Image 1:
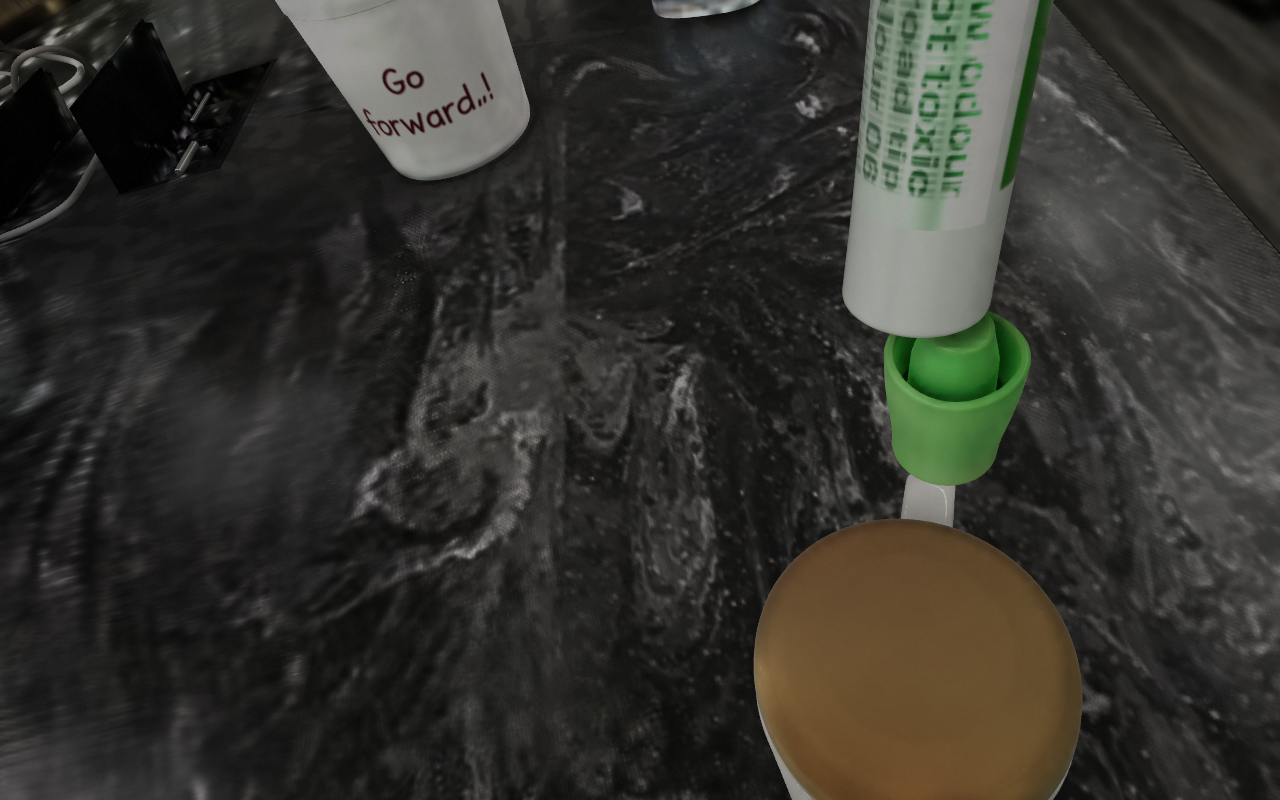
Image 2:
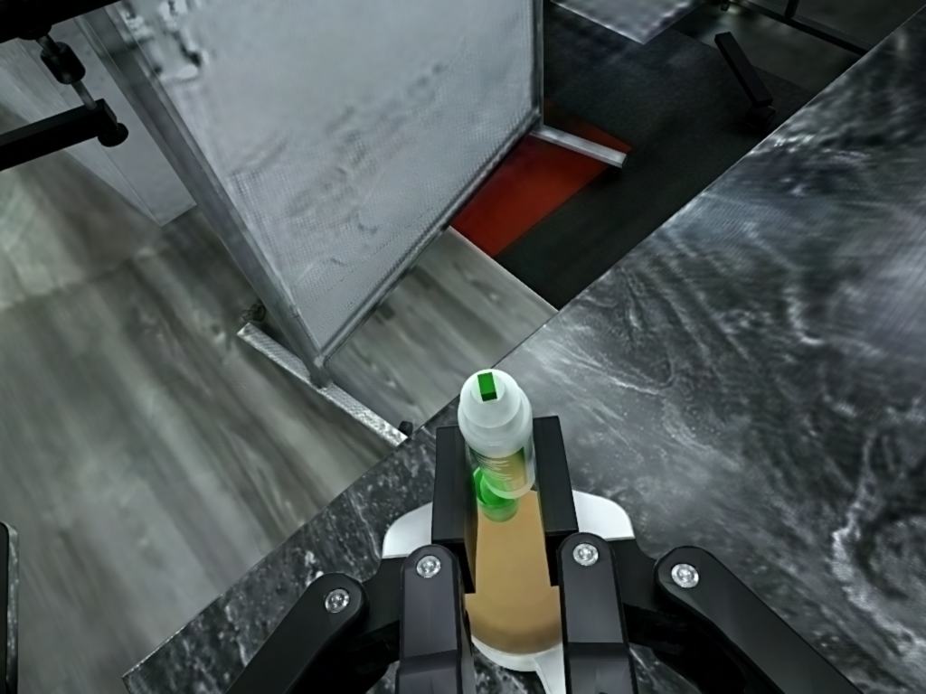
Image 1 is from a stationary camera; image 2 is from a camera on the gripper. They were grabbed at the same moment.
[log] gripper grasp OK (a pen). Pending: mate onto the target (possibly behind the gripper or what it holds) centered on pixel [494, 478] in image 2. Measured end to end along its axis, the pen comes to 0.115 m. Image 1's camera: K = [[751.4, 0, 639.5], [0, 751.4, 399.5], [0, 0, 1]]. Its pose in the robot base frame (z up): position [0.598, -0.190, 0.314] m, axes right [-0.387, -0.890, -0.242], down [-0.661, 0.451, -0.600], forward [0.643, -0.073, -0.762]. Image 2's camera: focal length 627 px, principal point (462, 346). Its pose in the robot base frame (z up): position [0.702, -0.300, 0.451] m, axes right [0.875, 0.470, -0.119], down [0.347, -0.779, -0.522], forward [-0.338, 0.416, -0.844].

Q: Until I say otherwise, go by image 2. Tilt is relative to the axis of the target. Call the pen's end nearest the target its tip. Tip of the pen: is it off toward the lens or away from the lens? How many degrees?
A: Away from the lens, 12.1°
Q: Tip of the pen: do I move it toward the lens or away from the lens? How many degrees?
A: Toward the lens, 12.1°
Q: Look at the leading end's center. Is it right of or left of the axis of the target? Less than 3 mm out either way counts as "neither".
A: right
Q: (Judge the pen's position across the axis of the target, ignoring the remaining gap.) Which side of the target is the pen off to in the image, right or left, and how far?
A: Right, 5.9 mm
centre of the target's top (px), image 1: (958, 325)
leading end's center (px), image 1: (913, 298)
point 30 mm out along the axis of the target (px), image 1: (982, 125)
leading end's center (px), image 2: (509, 472)
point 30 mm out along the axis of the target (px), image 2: (486, 446)
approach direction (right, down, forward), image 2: [0.12, 0.52, 0.84]
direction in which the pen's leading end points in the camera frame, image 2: [0.11, 0.33, 0.94]
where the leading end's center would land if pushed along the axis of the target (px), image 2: (510, 475)
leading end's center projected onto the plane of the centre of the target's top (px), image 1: (912, 316)
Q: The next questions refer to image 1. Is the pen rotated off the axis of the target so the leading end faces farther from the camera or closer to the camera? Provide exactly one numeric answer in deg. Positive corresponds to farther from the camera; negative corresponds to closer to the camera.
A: -11.5
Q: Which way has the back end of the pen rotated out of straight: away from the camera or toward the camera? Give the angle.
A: Away from the camera, 11.5°
